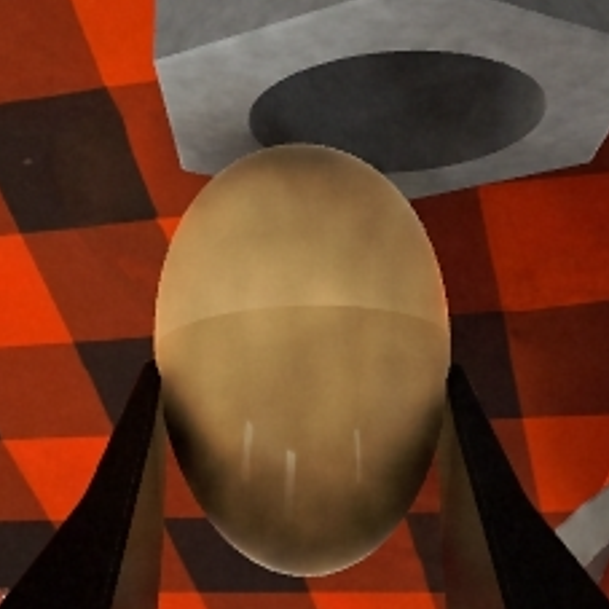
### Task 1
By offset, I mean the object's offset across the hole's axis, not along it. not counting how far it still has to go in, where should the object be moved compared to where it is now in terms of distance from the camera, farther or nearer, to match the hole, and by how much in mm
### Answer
nearer, 7.9 mm

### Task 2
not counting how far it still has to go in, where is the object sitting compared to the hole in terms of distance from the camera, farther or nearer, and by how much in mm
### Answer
farther, 7.9 mm

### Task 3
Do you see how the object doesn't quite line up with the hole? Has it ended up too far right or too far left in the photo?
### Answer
It's ended up too far left.
